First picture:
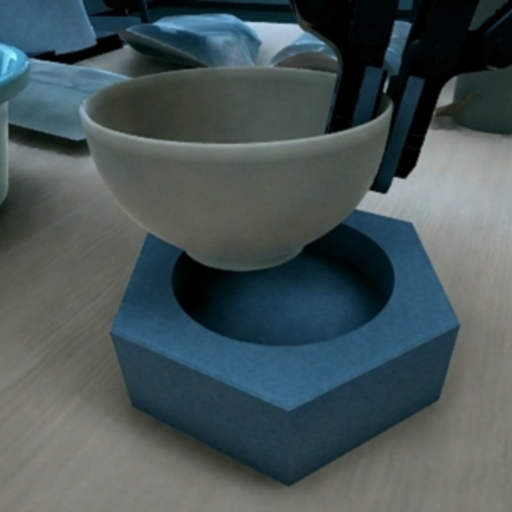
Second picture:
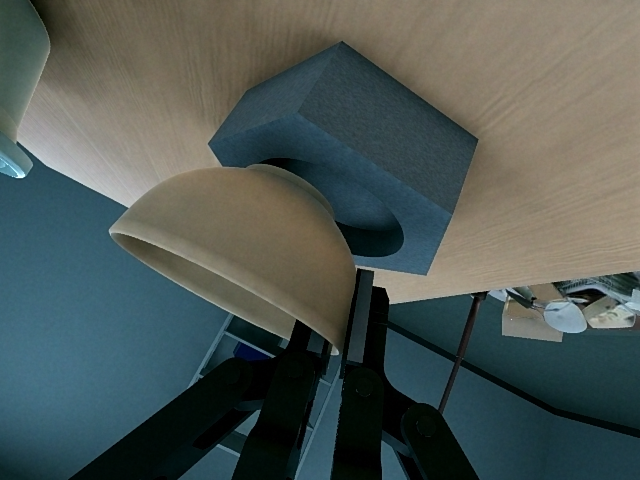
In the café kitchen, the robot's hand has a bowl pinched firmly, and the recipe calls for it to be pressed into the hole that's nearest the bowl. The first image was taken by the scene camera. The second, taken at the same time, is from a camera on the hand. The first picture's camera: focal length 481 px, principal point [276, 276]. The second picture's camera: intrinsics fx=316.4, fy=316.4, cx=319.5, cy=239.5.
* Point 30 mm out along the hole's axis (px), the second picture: [297, 267]
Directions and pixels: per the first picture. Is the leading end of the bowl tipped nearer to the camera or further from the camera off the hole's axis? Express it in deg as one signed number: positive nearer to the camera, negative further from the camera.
+3
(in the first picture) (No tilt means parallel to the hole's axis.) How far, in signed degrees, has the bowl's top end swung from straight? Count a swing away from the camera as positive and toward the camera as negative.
+3°
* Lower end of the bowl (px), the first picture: [244, 236]
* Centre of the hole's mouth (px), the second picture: [324, 215]
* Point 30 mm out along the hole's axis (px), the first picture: [282, 195]
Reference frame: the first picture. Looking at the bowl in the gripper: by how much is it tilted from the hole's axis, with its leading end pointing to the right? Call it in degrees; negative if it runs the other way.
-1
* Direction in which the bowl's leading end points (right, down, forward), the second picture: [0.41, -0.82, 0.38]
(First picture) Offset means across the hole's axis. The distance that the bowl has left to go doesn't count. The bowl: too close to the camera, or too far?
Too far
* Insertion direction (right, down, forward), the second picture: [0.42, -0.84, 0.34]
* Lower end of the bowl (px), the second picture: [288, 200]
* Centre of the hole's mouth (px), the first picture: [282, 267]
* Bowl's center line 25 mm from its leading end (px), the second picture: [262, 244]
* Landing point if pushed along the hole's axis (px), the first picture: [245, 248]
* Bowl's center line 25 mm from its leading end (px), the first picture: [242, 176]
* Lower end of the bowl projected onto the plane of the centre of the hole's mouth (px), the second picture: [293, 191]
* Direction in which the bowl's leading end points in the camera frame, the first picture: [0.00, 0.83, 0.56]
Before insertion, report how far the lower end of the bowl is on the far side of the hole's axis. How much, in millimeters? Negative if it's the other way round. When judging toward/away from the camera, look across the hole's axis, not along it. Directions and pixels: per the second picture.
-6.7
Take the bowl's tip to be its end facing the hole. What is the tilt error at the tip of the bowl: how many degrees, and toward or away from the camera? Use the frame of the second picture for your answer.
3° away from the camera
